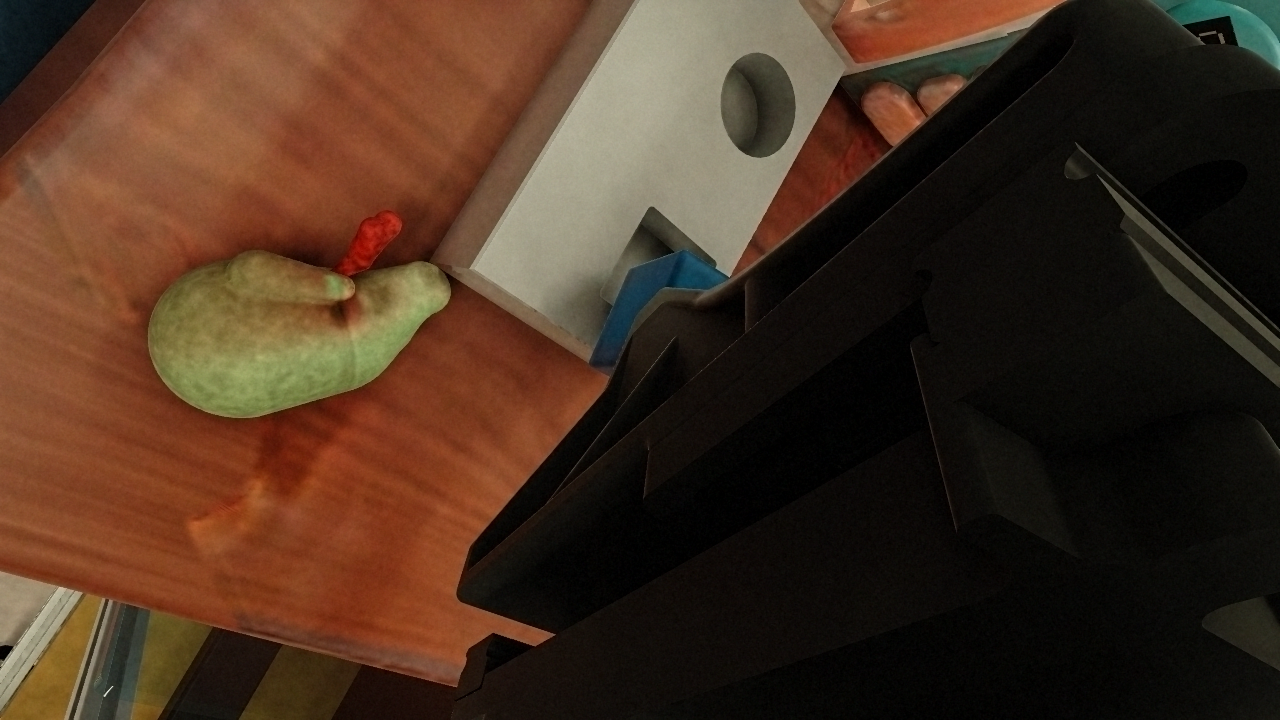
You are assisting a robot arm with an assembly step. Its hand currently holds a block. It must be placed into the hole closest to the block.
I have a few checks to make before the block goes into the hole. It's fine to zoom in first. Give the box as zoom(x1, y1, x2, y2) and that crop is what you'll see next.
zoom(350, 130, 800, 580)
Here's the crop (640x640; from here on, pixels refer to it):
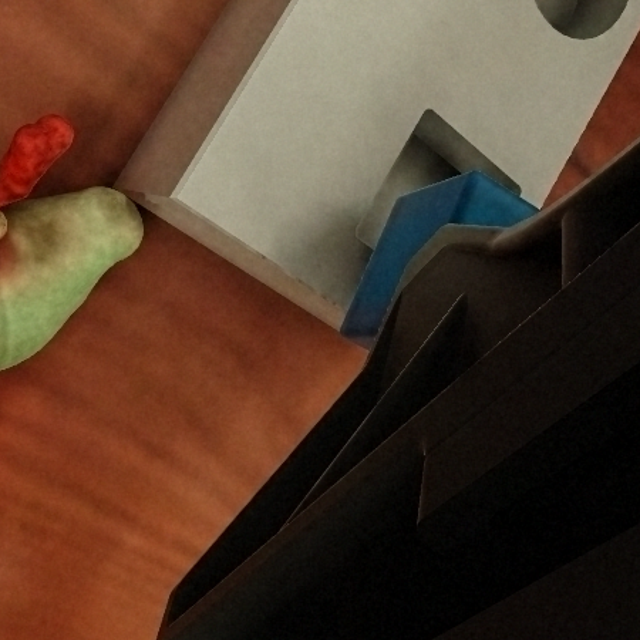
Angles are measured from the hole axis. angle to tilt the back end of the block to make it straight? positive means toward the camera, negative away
-6.6°
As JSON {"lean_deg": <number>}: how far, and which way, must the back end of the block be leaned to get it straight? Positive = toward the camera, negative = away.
{"lean_deg": -6.6}
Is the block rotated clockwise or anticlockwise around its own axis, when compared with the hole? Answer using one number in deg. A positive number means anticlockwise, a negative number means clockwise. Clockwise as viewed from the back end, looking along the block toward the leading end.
3.6
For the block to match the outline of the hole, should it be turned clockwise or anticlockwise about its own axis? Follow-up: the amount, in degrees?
Clockwise, 3.6 deg
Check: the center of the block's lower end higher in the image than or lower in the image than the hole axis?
Lower
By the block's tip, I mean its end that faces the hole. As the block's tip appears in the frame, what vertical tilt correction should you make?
Tip tilted up
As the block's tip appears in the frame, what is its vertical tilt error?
Tip tilted down
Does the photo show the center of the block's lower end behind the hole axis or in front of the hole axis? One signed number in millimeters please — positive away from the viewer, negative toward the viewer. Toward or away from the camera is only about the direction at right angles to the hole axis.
-7.6
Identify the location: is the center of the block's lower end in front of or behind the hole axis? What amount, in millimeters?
In front, 7.6 mm
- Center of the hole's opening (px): (442, 210)
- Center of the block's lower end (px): (429, 298)
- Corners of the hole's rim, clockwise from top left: (427, 105), (523, 189), (456, 309), (352, 234)
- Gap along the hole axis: 12.9 mm
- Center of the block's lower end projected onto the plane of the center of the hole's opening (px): (396, 289)
